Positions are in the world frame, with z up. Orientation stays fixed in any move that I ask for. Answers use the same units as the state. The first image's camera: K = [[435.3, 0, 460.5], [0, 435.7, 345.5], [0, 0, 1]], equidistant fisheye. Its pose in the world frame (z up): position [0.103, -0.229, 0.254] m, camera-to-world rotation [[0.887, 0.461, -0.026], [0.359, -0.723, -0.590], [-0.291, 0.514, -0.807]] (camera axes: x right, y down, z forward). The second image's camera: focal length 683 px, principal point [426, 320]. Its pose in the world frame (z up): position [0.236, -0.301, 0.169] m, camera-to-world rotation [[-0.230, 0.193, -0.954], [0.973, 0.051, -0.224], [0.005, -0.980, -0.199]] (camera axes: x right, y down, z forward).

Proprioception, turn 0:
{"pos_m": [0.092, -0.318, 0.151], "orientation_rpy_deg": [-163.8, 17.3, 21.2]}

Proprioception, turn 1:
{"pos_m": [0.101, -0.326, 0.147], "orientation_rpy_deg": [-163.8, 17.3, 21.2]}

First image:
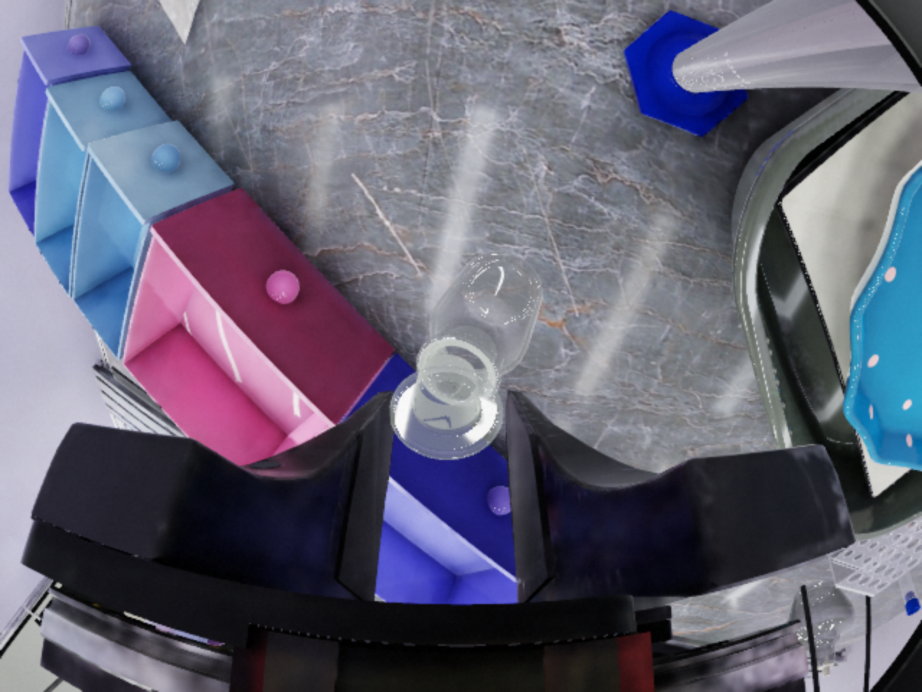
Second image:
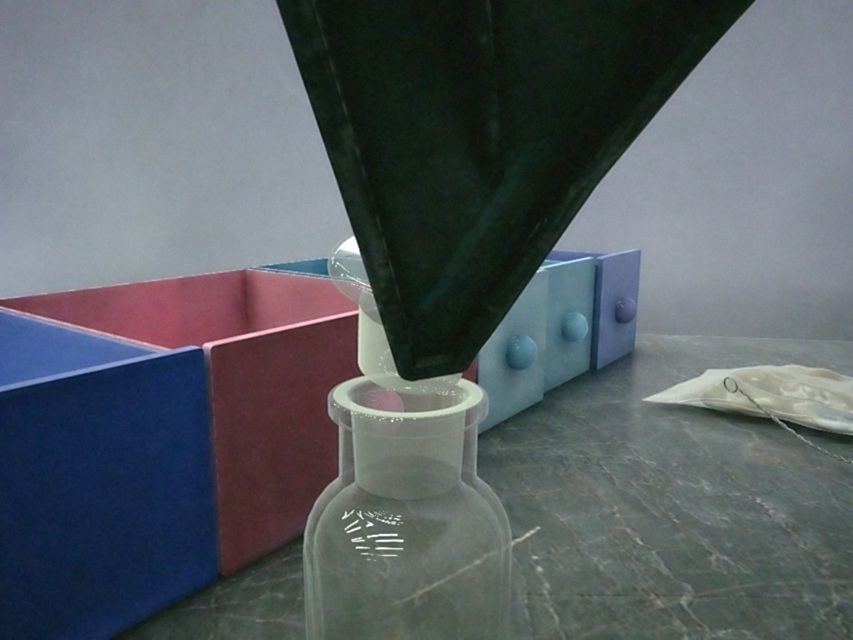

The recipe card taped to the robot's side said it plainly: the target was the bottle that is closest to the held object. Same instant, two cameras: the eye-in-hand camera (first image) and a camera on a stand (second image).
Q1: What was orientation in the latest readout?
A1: [-163.8, 17.3, 21.2]
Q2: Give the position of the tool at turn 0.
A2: [0.092, -0.318, 0.151]
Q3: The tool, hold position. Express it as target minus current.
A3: [0.000, 0.000, 0.000]
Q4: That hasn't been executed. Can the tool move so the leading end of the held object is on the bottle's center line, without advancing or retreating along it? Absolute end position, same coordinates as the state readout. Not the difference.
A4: [0.103, -0.326, 0.147]
